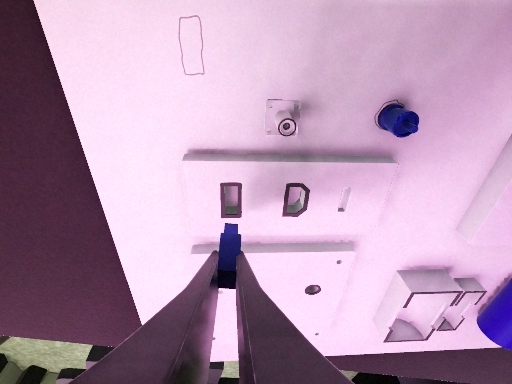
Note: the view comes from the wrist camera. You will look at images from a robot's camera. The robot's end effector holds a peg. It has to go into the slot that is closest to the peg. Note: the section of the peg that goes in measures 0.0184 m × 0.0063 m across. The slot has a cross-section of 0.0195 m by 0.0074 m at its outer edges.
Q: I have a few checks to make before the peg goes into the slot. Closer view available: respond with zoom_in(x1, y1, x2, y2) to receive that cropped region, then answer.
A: zoom_in(160, 170, 310, 320)
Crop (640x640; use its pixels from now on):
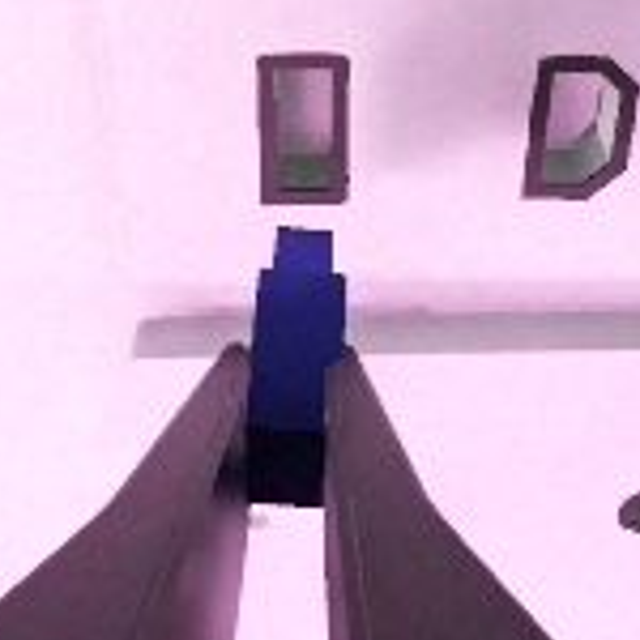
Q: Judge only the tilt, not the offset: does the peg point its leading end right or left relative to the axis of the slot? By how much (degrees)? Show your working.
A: Leading end at (296, 294)
20 mm back along its center line: (289, 417)
If it were straight, that would be at (292, 431)
The difference has a component of 2.8 px left
At about 10.12 px/mm, that's 2.8 / 10.12 = 0.3 mm
Its tail end leans asin(0.3 / 20) = 1° that way, so its leading end points right
Answer: Right, 1°
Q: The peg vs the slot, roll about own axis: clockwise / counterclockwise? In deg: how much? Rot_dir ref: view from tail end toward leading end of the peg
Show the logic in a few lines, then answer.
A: Across its leading end, its midline runs from (269, 292) to (323, 296)
Matched to the slot, that would run from (269, 294) to (324, 294)
So it's rolled about 6° clockwise
Answer: Clockwise, 6°
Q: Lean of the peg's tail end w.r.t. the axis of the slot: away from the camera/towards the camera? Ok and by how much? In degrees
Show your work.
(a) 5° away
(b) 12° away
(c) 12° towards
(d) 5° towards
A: If it were straight, the peg would be seen about 42° from end-on
It's seen about 37° from end-on
Its tail end leans 42 - 37 = 5° towards the camera, so its leading end points away from the camera
Answer: d
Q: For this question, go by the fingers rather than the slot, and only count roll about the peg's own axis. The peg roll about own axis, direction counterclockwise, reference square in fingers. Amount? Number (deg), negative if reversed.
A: -5
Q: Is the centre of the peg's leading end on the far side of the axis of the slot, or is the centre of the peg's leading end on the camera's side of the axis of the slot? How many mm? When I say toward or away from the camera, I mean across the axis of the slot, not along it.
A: Far side, 5.9 mm
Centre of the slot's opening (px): (303, 132)
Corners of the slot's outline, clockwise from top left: (273, 68), (332, 68), (331, 191), (276, 191)
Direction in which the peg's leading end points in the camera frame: [-0.06, -0.45, 0.89]
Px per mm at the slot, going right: 7.6
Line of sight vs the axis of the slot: 34°
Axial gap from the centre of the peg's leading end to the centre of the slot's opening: 24.8 mm
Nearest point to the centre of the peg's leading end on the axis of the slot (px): (300, 255)
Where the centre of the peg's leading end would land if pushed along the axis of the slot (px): (300, 168)
